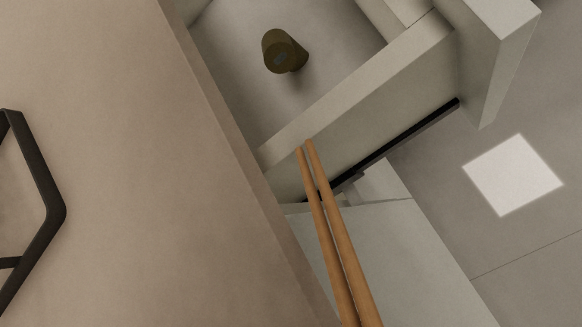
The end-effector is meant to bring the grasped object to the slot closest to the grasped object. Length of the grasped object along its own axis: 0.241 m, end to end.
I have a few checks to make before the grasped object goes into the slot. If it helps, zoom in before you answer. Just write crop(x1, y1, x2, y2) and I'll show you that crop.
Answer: crop(210, 30, 400, 220)
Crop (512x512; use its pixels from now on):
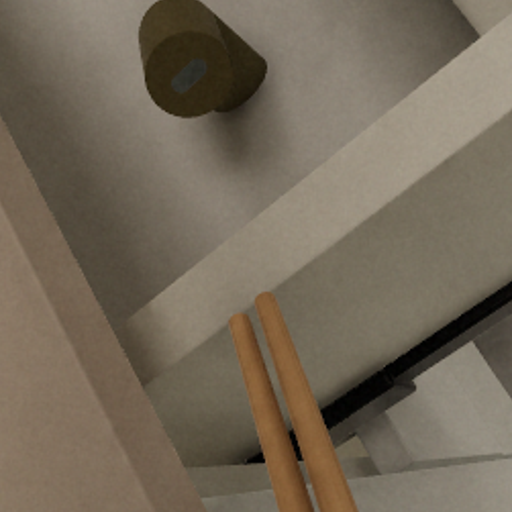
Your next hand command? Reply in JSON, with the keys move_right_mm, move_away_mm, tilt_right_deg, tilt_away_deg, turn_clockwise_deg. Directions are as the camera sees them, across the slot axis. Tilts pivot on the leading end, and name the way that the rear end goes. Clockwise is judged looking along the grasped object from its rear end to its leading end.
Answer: {"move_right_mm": 0.3, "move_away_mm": 2.1, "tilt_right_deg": -2, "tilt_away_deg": 0, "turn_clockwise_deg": 0}
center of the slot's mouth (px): (189, 75)
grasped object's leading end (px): (251, 309)
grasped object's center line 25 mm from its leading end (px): (275, 382)
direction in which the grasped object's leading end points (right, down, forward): [-0.15, -0.61, 0.78]
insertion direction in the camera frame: [-0.12, -0.61, 0.78]
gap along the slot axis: 145 mm
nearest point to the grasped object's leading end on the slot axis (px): (254, 316)
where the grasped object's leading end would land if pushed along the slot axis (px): (186, 70)
